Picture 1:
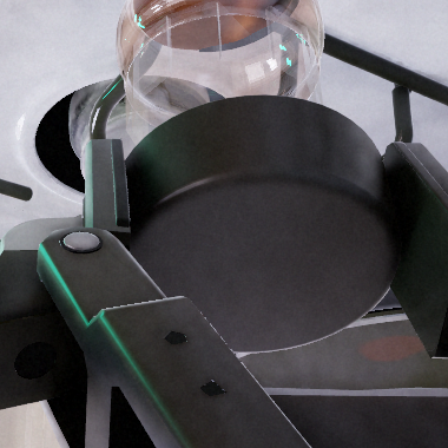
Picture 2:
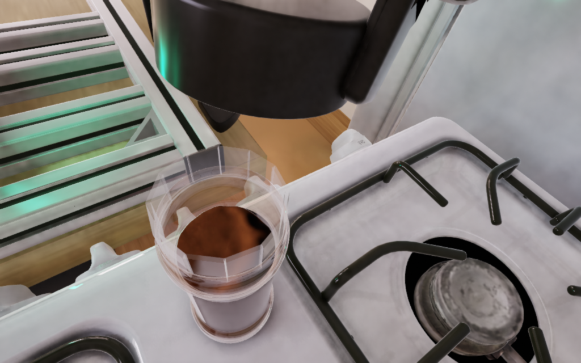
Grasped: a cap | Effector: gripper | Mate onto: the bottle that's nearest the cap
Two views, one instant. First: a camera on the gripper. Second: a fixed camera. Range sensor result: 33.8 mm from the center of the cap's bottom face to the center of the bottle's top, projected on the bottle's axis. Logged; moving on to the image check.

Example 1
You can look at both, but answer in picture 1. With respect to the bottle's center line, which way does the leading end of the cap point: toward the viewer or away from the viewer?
Away

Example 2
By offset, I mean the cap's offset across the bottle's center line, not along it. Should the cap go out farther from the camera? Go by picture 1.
Yes

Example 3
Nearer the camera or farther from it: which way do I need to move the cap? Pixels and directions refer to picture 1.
Farther from it.

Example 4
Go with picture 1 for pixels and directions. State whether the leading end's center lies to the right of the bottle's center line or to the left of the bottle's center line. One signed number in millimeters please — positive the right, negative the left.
+3.6

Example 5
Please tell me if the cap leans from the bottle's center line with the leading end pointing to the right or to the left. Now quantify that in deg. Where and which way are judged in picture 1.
1° left

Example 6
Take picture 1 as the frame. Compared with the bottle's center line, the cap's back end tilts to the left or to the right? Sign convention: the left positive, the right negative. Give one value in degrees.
-1
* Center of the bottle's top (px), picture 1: (223, 121)
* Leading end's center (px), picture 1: (246, 198)
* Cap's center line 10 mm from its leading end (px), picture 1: (251, 237)
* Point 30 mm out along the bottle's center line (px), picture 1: (231, 236)
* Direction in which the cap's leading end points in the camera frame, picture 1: [0.05, -0.75, 0.66]
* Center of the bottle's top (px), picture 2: (221, 195)
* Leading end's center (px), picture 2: (259, 69)
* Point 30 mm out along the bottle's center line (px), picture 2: (212, 123)
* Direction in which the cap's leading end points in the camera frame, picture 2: [-0.20, 0.73, 0.66]
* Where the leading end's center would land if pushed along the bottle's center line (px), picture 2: (255, 155)
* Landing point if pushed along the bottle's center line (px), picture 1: (235, 60)
